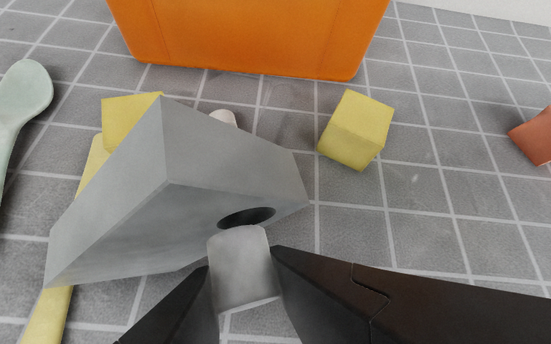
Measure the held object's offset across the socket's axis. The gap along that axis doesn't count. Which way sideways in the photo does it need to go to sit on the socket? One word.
right
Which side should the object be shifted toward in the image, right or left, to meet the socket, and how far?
Right, 4.8 mm
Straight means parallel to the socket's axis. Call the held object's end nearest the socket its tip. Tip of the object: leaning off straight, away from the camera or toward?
Away
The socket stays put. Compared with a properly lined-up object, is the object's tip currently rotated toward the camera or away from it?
The tip is rotated 6° away from the camera.
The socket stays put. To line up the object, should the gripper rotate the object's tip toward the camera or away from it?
Rotate the tip 6° toward the camera.
